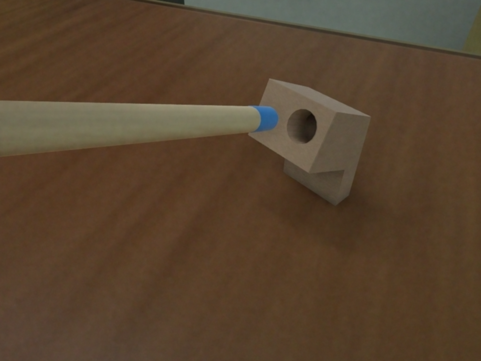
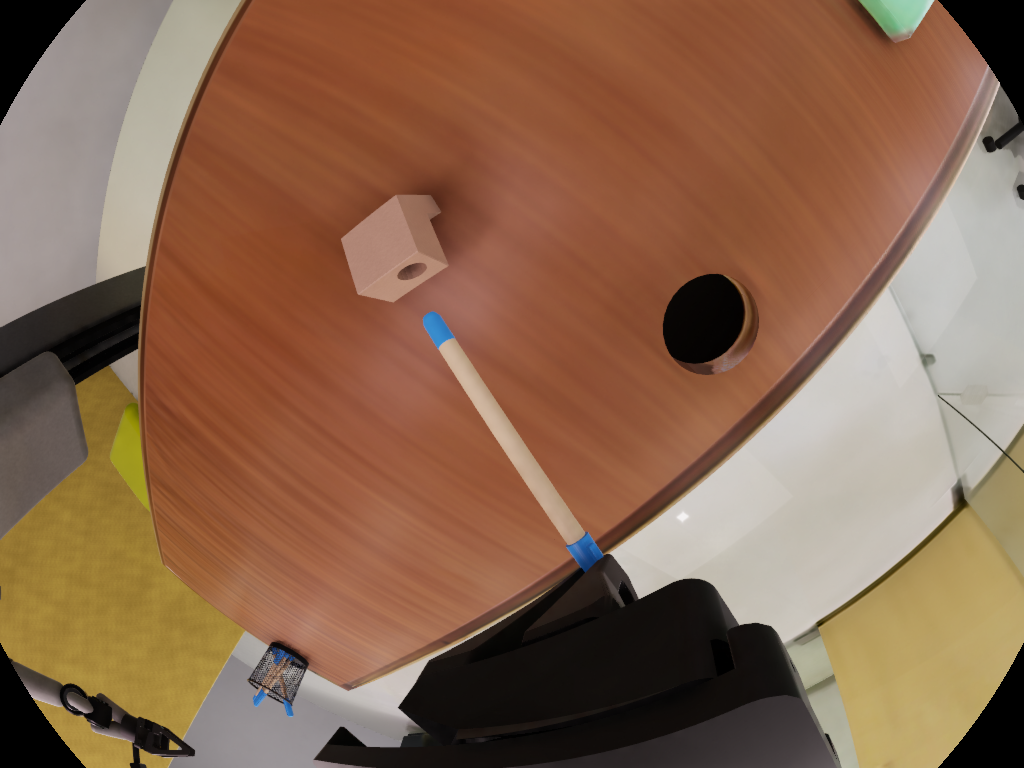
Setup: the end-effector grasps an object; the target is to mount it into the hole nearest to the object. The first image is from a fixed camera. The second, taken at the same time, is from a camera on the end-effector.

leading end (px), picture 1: [270, 118]
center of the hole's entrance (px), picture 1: [301, 126]
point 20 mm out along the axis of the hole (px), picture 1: [270, 124]
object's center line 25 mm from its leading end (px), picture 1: [231, 120]
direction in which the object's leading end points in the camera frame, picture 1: [0.50, -0.16, 0.85]
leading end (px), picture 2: [429, 316]
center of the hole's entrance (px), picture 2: [412, 271]
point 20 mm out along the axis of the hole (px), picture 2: [427, 312]
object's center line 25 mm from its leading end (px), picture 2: [461, 366]
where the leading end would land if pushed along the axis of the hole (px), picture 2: [410, 269]
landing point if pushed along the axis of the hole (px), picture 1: [306, 121]
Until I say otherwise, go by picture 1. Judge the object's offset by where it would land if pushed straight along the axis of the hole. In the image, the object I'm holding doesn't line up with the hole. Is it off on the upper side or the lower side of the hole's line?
upper
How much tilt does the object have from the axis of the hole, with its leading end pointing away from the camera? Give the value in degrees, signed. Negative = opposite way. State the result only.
11
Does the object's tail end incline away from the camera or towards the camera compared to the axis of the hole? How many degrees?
11° towards
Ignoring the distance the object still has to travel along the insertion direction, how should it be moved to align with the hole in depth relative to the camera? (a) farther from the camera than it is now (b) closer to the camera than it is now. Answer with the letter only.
a
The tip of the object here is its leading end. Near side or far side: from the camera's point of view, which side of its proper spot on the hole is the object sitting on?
Near side
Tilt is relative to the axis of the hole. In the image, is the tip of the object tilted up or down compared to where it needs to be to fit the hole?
up
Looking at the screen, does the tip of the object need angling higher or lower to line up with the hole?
Lower
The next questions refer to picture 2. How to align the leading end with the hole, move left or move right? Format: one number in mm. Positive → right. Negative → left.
0
